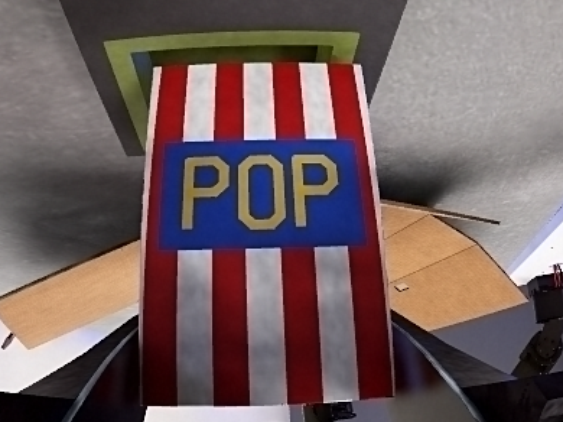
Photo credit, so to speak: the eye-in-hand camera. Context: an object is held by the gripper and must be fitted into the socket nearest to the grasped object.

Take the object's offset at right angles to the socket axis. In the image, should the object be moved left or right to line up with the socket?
Left
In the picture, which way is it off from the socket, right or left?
right
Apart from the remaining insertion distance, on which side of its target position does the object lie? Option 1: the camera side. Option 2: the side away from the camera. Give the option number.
1
